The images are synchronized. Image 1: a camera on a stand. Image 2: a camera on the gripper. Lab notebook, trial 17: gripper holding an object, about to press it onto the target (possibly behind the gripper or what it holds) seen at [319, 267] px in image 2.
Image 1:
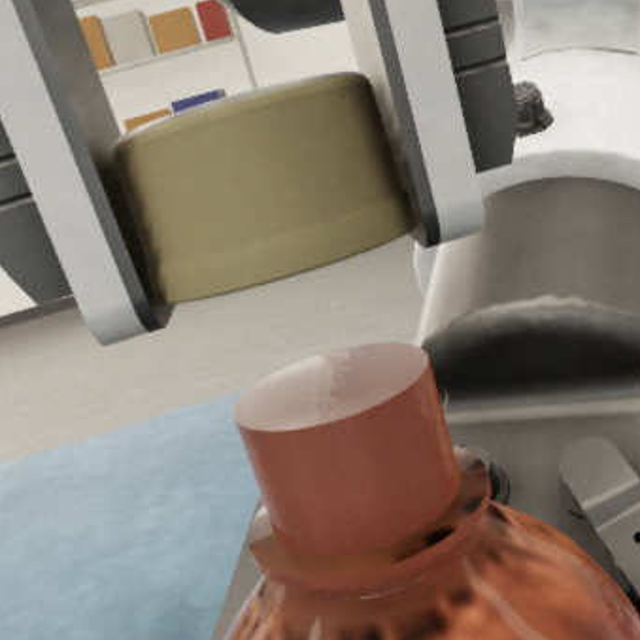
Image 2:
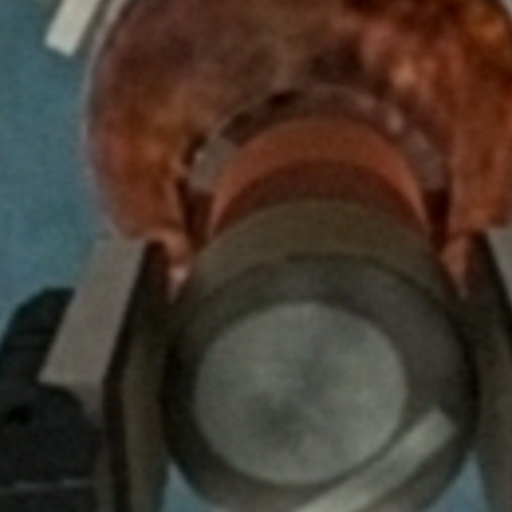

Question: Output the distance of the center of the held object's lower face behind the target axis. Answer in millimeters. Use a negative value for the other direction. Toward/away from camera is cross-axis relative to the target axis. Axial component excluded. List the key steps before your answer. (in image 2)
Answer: Image 2: leading end at (318, 348), target at (319, 267)
Image 1: leading end at (288, 262), target at (330, 382)
Let g be the gap along the axis, d the offset away from image 2's camera, and s the offset to the right in image 2
s ≈ -0.5 mm
In image 2 it looks 8.2 mm out along the axis: 0.36 g + 0.93 d = 8.2
In image 1 it looks 14.6 mm out along the axis: 0.94 g - 0.33 d = 14.6
Solving: g = 16.4 mm, d = 2.5 mm
So: 2.5
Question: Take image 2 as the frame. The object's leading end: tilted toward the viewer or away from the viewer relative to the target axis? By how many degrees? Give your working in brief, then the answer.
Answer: If it were straight, the object would be seen about 24° from end-on
It's seen about 19° from end-on
Its rear end leans 24 - 19 = 5° toward the viewer, so its leading end points away from the viewer
So: 5° away
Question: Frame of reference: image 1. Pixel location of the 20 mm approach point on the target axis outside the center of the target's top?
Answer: (282, 227)
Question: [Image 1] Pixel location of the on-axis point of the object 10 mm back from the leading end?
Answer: (262, 177)
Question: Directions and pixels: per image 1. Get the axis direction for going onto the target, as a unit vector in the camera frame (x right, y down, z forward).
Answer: [0.26, 0.92, 0.29]
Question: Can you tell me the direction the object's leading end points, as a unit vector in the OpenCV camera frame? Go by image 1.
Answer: [0.27, 0.94, 0.20]
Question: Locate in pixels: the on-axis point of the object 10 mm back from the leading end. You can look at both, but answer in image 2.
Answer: (319, 381)
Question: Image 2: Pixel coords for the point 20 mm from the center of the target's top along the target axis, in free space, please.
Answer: (323, 340)
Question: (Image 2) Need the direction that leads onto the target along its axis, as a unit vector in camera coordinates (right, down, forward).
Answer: [0.00, -0.23, 0.97]
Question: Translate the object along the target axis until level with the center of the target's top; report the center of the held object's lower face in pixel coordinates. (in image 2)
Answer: (315, 288)
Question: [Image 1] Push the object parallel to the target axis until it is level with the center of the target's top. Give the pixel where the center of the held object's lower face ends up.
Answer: (328, 390)
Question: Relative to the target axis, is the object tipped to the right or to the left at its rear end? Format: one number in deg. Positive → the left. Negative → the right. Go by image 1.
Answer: 0
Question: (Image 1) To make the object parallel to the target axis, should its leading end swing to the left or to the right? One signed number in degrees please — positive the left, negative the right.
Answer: 0
